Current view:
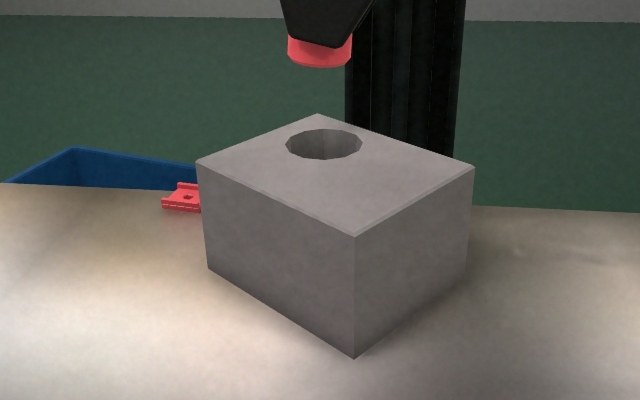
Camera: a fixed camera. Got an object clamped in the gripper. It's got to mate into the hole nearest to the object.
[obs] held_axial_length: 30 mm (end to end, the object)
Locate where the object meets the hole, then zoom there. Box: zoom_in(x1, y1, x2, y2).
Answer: zoom_in(250, 20, 420, 190)
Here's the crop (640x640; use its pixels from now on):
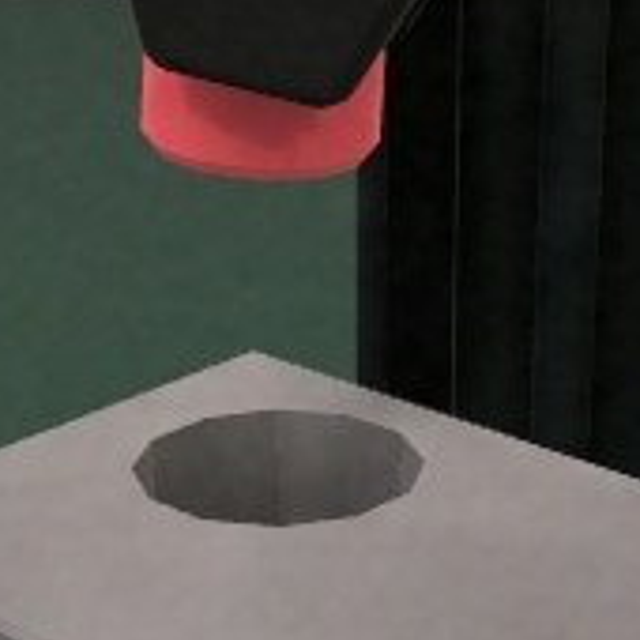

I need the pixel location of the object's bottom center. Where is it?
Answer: (259, 147)

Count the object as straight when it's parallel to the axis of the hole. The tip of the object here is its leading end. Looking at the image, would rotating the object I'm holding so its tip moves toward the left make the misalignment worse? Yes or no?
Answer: Yes

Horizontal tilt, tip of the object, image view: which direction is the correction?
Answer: Right

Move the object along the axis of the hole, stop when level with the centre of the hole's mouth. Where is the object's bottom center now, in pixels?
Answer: (265, 425)

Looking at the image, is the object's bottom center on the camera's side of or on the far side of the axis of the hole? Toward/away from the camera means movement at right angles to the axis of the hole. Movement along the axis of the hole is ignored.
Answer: Far side

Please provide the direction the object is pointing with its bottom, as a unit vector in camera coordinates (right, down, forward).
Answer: [-0.05, 0.88, 0.47]

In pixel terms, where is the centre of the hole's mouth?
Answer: (278, 464)

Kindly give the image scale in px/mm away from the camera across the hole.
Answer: 5.3

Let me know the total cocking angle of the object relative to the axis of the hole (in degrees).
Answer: 4
